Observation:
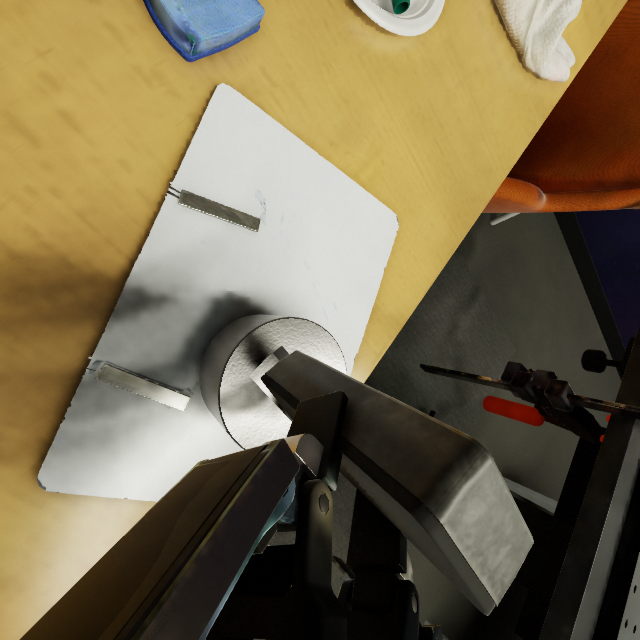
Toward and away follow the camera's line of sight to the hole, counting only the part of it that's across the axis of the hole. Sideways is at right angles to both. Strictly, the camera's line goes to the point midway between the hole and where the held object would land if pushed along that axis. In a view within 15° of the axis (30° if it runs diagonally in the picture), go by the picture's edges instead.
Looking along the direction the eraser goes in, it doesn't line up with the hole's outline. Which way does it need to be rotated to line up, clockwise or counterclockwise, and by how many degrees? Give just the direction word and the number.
counterclockwise 4
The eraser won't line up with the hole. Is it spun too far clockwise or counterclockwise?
It's spun 4° too far clockwise.
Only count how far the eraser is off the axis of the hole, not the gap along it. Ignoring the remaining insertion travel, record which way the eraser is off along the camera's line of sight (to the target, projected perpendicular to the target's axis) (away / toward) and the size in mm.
Toward, 5 mm
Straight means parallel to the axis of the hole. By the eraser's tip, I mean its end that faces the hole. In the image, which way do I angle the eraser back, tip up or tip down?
Tip down
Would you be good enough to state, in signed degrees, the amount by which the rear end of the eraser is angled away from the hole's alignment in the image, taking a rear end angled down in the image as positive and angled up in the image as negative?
+5°
